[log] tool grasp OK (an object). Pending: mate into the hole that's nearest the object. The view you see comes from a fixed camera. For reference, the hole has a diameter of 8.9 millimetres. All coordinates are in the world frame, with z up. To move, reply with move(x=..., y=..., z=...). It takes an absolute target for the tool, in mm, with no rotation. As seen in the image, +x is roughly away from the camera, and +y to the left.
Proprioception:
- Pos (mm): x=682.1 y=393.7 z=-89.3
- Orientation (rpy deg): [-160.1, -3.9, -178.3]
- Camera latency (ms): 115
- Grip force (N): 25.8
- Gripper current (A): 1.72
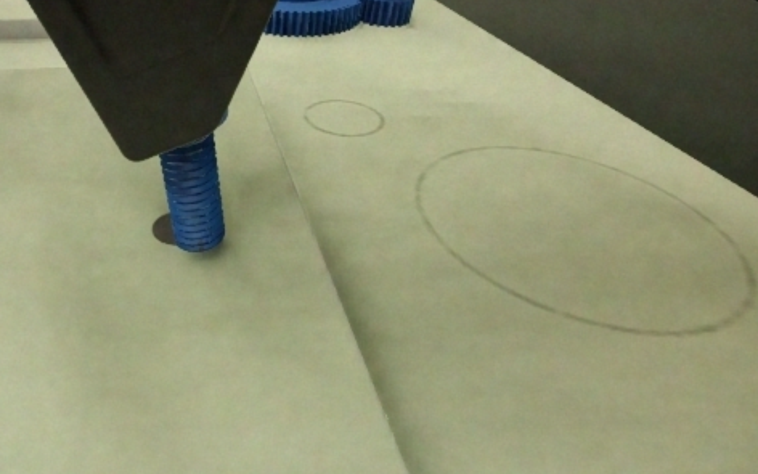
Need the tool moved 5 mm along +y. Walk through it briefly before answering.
Now at x=682.1 y=393.7 z=-89.3
Move by x=0.0 y=5.0 z=0.0
x: 682.1 + 0.0 = 682.1
y: 393.7 + 5.0 = 398.7
z: -89.3 + 0.0 = -89.3
Answer: move(x=682.1, y=398.7, z=-89.3)
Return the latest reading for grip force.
25.8 N
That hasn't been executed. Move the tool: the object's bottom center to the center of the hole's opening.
move(x=686.7, y=397.2, z=-90.8)
